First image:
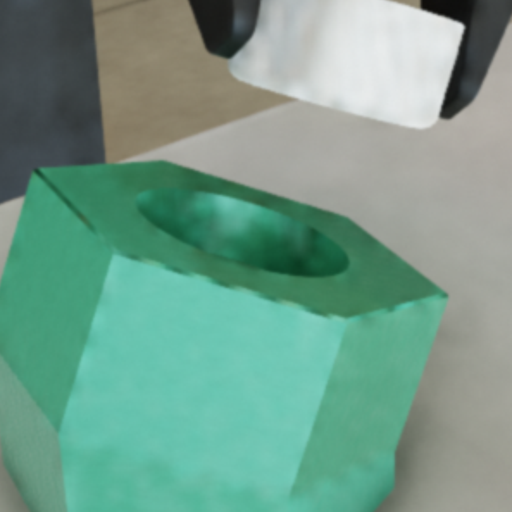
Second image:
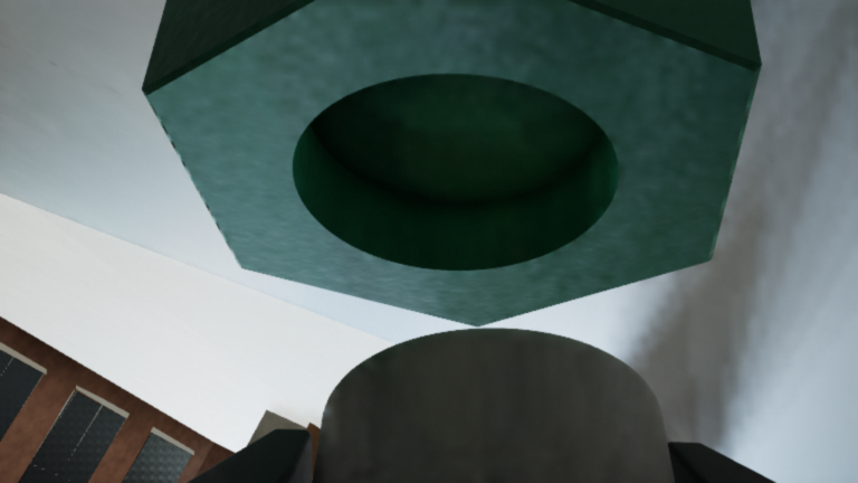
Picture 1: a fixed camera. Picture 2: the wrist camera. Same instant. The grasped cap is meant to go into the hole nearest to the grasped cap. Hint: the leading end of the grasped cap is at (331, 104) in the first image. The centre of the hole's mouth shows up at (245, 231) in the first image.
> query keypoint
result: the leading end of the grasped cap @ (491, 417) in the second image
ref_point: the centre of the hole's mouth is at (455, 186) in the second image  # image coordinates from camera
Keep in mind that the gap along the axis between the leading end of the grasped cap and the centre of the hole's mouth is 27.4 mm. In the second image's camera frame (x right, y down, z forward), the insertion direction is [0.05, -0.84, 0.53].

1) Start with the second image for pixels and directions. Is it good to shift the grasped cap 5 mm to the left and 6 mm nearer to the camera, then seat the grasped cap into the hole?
Not yet. Swing the grasped cap's rear end 8.8° further from the camera, pivoting on its leading end. Then make that move, and guide it straight in.
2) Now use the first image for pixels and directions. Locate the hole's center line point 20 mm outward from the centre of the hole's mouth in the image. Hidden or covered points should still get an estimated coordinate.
(279, 127)
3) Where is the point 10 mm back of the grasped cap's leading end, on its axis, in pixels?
(346, 48)
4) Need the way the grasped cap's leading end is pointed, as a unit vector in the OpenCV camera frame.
[-0.26, 0.96, 0.05]
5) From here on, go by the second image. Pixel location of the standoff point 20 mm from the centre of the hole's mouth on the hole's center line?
(448, 331)
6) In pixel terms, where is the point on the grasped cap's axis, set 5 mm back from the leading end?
(491, 456)
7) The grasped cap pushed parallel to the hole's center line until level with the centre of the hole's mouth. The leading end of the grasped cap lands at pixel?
(495, 216)
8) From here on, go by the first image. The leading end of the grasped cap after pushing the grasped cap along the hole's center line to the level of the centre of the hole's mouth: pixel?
(284, 249)
